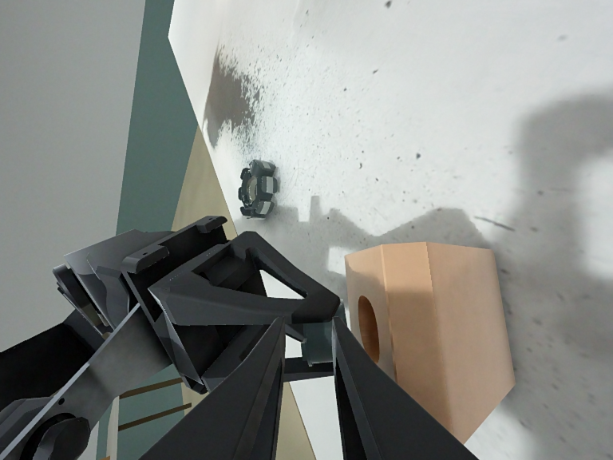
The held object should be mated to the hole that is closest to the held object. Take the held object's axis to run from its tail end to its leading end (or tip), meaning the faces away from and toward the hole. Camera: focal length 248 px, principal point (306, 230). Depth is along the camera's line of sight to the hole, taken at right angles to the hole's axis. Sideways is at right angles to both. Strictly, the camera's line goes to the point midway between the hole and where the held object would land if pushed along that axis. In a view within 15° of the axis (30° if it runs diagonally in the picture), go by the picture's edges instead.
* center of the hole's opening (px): (367, 327)
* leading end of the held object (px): (347, 328)
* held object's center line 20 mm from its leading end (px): (308, 332)
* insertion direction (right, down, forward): [1.00, -0.06, 0.04]
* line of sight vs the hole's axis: 76 degrees
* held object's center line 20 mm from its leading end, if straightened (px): (308, 331)
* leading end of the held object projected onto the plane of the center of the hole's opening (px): (363, 327)
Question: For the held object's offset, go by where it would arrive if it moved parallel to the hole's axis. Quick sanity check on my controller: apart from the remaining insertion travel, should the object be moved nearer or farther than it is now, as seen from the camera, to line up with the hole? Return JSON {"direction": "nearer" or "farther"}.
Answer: {"direction": "nearer"}
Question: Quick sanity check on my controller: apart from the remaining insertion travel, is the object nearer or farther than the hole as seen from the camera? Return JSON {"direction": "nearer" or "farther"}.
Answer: {"direction": "farther"}
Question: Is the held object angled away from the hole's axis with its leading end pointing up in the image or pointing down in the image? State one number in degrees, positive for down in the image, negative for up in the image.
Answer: -1
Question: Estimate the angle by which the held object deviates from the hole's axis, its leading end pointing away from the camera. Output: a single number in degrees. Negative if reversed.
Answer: -9
